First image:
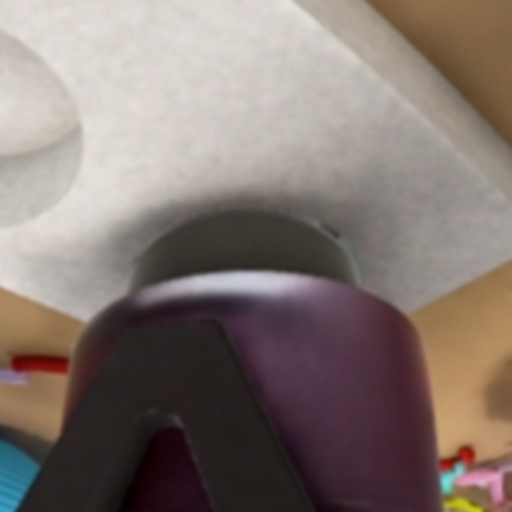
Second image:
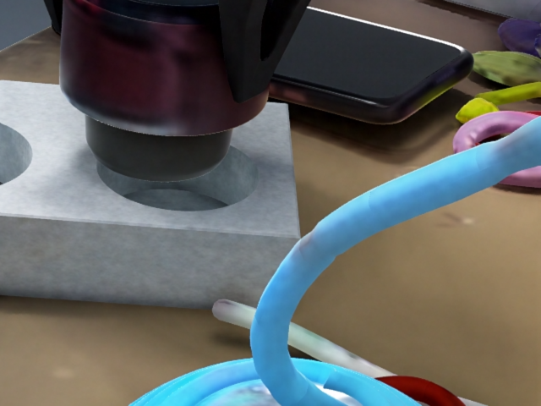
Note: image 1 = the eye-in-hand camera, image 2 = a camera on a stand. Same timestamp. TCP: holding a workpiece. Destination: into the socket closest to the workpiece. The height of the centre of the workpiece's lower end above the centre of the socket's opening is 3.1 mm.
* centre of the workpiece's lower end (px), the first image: [243, 275]
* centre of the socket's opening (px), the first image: [246, 289]
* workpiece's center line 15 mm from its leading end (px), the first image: [243, 336]
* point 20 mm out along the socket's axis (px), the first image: [248, 367]
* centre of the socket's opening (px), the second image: [178, 169]
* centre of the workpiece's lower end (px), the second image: [157, 149]
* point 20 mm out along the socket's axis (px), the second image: [183, 116]
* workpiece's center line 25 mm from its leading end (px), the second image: [162, 83]
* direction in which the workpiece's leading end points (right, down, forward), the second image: [-0.10, 0.86, 0.50]
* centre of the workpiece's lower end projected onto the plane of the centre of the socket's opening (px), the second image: [156, 158]
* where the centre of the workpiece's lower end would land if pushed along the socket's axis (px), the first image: [242, 263]
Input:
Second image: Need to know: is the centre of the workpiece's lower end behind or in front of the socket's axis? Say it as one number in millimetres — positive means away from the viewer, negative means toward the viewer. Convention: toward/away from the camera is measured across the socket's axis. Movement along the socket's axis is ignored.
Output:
6.9
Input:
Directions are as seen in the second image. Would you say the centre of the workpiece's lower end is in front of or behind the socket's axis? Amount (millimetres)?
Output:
6.9 mm behind
